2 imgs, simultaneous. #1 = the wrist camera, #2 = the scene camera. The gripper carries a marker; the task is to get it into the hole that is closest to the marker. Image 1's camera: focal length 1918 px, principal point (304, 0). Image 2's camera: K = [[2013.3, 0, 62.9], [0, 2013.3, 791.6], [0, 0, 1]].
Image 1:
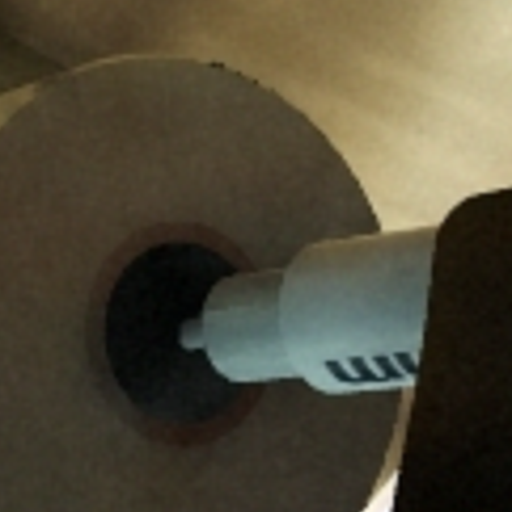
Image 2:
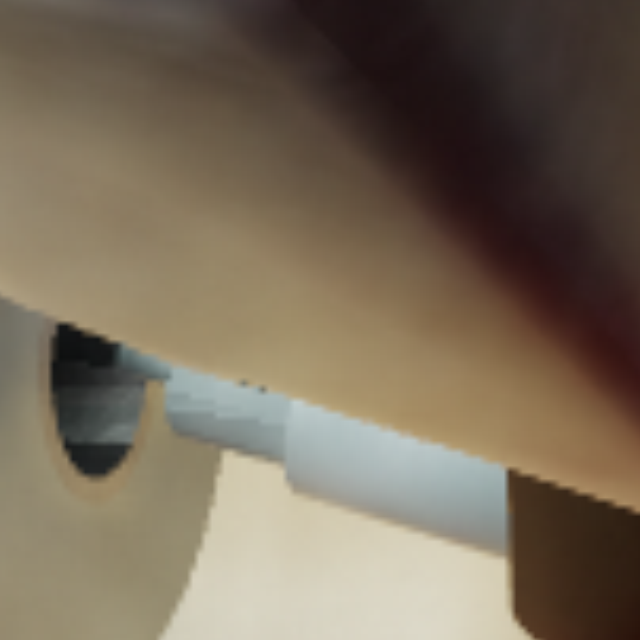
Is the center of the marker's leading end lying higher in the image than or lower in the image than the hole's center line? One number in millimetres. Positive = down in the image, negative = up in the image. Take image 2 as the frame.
-1.0
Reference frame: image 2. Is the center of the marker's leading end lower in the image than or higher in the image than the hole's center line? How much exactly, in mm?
higher, 1.0 mm
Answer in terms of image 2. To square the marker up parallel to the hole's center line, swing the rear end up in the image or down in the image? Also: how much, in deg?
up, 11.8°
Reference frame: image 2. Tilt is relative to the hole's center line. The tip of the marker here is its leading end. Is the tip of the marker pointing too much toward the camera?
No
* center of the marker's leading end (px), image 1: (181, 335)
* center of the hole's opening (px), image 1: (183, 332)
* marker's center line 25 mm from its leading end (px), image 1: (411, 307)
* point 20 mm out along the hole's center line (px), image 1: (321, 313)
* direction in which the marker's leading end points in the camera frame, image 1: [-0.75, 0.20, 0.63]
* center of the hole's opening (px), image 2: (101, 367)
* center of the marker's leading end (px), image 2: (118, 352)
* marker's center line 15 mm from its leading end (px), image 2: (305, 405)
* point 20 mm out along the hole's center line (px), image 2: (371, 376)
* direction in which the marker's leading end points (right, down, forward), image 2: [-0.83, -0.33, 0.45]
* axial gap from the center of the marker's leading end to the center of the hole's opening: 1.2 mm
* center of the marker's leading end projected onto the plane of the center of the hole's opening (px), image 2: (102, 352)
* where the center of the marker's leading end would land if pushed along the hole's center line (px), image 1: (174, 336)
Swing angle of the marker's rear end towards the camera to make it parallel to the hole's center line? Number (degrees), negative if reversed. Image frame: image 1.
12.6
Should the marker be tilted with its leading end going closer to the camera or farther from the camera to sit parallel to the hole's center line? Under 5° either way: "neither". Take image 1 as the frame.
farther
